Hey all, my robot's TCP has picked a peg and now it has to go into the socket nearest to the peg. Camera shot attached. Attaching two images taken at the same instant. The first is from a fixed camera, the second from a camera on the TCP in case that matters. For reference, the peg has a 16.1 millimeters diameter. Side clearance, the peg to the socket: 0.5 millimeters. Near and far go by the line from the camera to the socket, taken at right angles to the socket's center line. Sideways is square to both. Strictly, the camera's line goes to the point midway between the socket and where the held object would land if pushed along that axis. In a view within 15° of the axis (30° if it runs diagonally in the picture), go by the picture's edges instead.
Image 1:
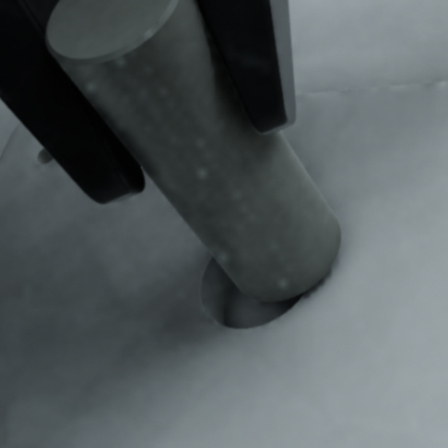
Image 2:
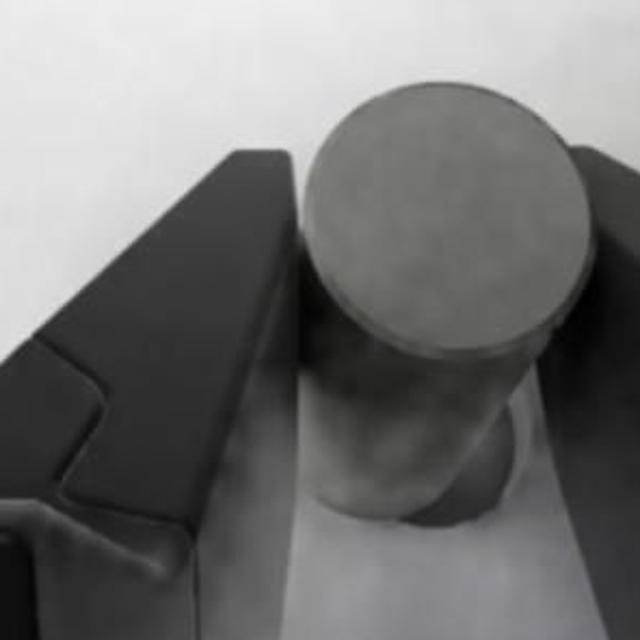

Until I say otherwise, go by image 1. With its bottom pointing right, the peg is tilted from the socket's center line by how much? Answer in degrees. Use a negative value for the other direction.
-0.7
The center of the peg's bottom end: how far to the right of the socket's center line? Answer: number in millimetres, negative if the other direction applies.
5
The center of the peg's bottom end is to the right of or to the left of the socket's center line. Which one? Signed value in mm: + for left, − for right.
-5
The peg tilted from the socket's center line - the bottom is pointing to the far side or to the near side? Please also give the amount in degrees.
Far side, 1.1°
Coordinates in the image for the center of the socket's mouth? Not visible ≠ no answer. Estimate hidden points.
(258, 271)
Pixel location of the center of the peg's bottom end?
(287, 251)
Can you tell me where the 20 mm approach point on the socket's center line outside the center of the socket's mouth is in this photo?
(191, 187)
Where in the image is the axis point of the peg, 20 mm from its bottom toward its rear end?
(225, 165)
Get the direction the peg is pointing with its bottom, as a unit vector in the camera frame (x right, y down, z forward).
[0.28, 0.65, 0.70]
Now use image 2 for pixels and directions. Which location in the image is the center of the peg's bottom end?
(370, 419)
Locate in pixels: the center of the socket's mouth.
(427, 418)
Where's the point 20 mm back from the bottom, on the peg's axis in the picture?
(395, 355)
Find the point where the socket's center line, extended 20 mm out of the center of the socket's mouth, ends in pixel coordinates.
(466, 358)
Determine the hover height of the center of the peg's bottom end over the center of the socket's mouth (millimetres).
1 mm
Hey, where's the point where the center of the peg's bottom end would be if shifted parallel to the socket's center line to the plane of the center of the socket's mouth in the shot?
(369, 421)
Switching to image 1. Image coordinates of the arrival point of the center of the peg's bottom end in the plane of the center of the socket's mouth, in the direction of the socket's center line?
(289, 254)
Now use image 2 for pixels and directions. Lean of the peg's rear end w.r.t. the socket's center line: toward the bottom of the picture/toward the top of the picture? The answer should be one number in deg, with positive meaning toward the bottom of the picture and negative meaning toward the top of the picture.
-0.9
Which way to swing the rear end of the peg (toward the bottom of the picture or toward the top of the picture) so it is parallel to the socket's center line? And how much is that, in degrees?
Down, 0.9°
